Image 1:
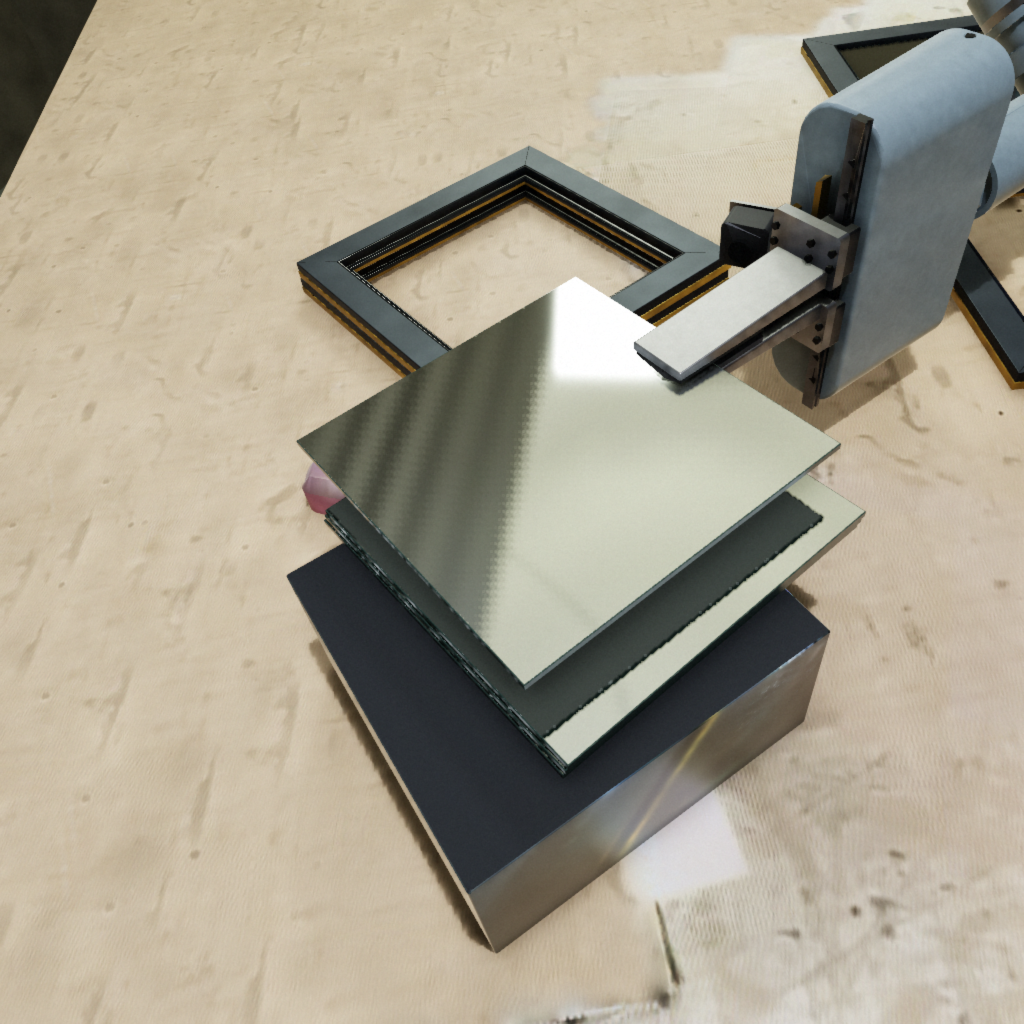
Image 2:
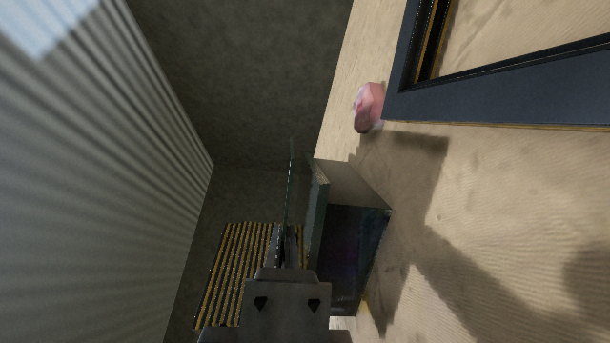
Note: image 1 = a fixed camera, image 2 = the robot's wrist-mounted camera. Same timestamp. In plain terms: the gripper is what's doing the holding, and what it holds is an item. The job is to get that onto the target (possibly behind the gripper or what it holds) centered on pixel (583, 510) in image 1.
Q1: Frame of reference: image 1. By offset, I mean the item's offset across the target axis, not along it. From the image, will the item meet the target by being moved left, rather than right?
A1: No
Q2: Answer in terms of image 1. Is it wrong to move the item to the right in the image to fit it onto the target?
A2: No
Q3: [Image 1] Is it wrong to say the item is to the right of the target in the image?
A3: Yes
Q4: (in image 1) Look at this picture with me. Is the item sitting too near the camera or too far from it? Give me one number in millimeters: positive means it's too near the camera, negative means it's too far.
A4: -18.6 mm
